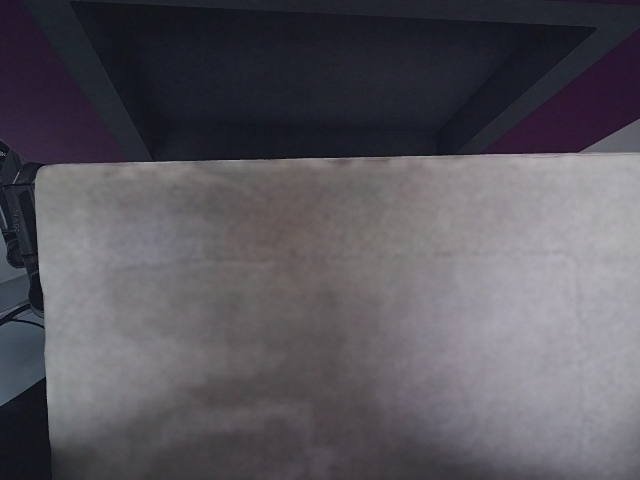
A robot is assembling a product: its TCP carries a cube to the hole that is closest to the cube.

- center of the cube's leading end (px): [336, 165]
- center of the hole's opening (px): [317, 112]
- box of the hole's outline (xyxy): [68, 0, 599, 167]
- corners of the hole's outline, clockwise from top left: [68, 0], [599, 27], [439, 167], [153, 161]
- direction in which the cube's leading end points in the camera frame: [-0.02, -0.99, -0.10]
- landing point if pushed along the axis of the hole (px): [335, 90]

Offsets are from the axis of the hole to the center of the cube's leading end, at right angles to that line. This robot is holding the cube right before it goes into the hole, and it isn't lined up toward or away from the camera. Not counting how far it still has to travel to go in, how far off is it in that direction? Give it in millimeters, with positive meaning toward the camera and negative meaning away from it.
+11.8 mm

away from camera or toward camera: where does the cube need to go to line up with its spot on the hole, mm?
away from camera, 11.8 mm

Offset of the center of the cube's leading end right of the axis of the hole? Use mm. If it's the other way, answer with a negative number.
3.8

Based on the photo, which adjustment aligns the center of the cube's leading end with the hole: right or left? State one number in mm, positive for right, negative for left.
-3.8

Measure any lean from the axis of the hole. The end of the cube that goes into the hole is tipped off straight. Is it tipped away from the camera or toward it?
toward

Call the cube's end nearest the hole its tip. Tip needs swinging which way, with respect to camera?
Away from the camera.

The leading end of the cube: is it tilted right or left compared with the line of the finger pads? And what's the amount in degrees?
1 degree left

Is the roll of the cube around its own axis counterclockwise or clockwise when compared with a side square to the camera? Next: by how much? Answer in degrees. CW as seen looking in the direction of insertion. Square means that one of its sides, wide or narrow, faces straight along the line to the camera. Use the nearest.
2 degrees clockwise

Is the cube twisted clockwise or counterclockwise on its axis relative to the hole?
counterclockwise

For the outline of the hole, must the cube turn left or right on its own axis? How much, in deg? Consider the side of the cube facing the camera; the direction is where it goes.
7 degrees right
